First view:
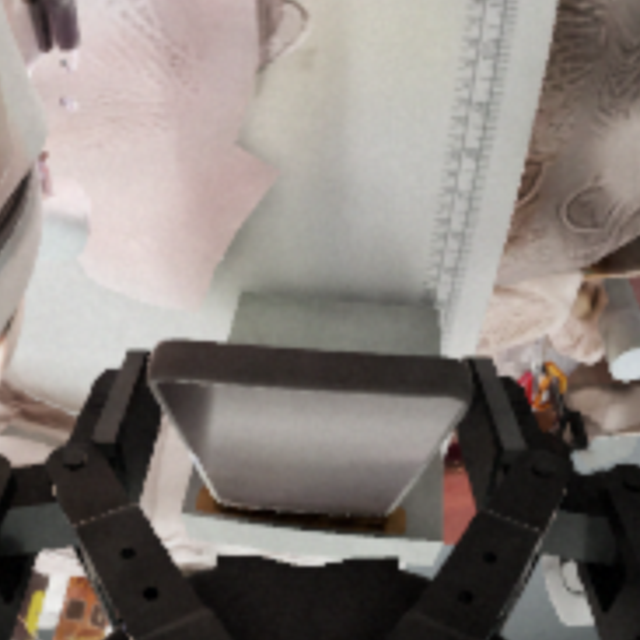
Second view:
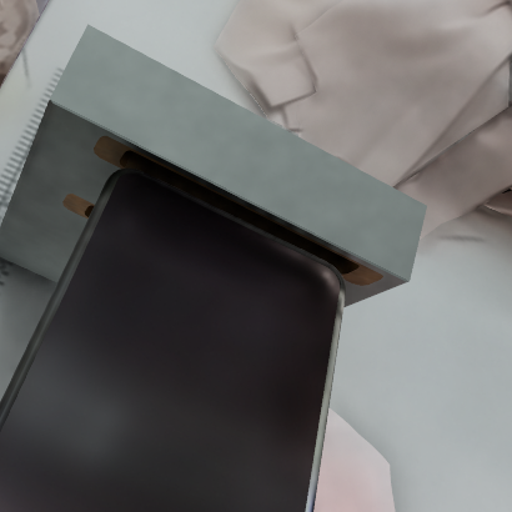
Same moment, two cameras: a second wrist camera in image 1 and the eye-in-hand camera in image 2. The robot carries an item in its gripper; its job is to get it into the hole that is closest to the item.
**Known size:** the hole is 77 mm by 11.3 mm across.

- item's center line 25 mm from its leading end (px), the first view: x=304, y=490

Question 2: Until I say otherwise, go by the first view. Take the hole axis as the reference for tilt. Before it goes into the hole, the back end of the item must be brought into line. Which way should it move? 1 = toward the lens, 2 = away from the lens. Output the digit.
2

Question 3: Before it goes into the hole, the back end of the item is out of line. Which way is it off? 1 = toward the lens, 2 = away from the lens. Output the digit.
1
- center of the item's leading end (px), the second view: x=230, y=224
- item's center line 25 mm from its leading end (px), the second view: x=211, y=289

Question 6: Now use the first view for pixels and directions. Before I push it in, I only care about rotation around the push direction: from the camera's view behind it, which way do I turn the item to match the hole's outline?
Clockwise
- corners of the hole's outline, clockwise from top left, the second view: x=127, y=148, x=362, y=266, x=341, y=276, x=116, y=164
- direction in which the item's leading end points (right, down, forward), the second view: [0.25, -0.72, 0.65]
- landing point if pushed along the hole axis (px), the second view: x=232, y=219
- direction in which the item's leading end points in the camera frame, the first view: [-0.05, 0.58, 0.81]
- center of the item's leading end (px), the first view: x=304, y=501
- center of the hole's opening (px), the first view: x=301, y=511
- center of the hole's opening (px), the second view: x=241, y=216
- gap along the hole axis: 1.9 mm

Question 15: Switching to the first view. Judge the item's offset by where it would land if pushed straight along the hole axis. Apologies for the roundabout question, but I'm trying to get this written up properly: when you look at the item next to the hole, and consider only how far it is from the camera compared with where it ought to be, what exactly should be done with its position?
Move it closer to the camera

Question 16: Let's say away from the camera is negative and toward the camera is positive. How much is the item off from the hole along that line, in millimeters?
-3.9 mm
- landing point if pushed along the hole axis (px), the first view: x=304, y=503

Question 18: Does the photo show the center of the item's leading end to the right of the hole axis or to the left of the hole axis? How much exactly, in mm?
1.5 mm right

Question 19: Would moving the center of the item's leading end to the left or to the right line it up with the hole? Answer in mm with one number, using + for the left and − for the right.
1.5
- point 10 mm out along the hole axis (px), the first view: x=300, y=501
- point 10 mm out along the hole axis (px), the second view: x=230, y=245
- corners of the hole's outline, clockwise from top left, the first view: x=217, y=489, x=389, y=508, x=388, y=530, x=212, y=510

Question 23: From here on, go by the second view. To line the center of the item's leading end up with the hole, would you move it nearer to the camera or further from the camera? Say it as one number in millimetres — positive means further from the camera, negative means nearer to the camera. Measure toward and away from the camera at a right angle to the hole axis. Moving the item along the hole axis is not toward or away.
-3.6

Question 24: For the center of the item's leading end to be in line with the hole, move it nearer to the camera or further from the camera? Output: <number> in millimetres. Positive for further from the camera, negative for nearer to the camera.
-3.6

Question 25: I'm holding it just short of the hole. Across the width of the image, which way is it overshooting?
To the left.
